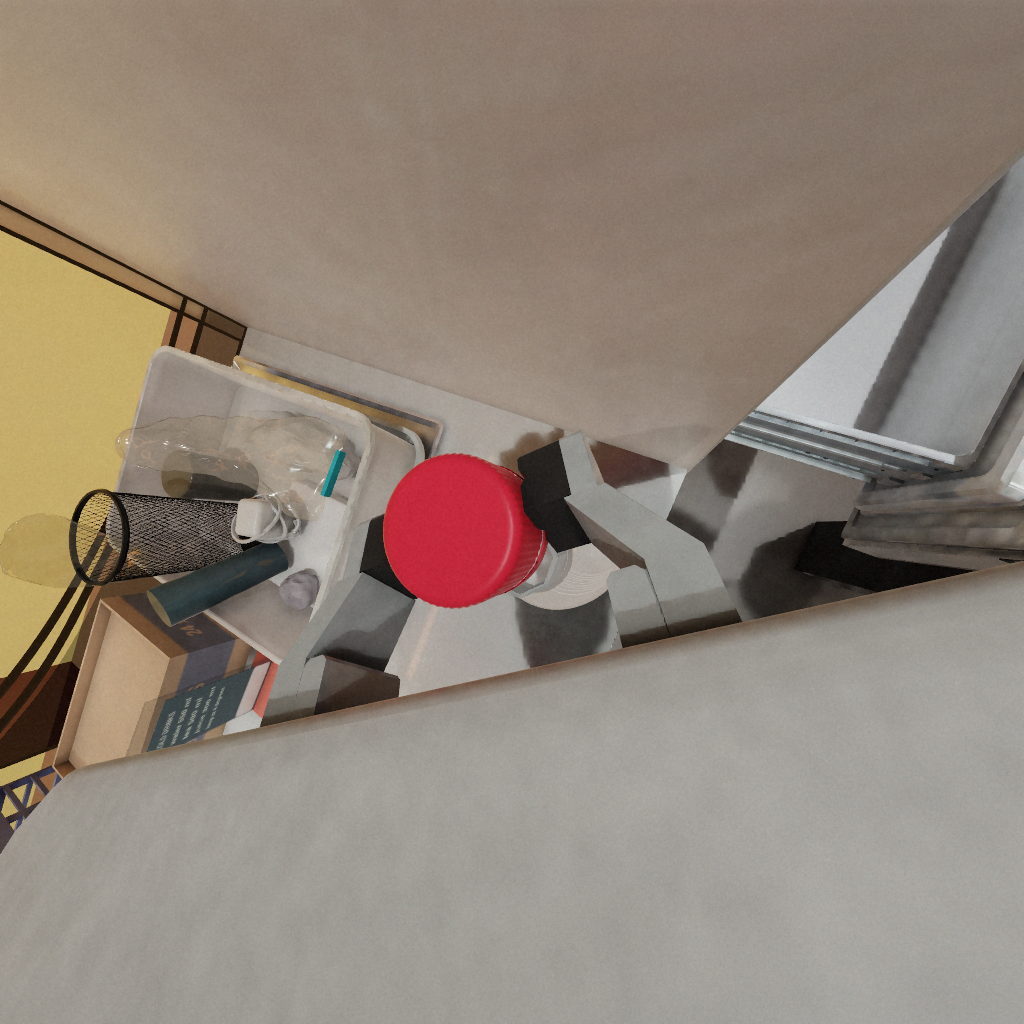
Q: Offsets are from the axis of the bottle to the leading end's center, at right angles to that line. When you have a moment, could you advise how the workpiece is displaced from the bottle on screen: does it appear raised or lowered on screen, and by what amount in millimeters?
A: Raised, 9 mm
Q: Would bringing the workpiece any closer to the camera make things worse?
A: Yes
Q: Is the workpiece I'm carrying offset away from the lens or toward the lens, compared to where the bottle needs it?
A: It's offset toward the lens.
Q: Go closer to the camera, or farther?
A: Farther.
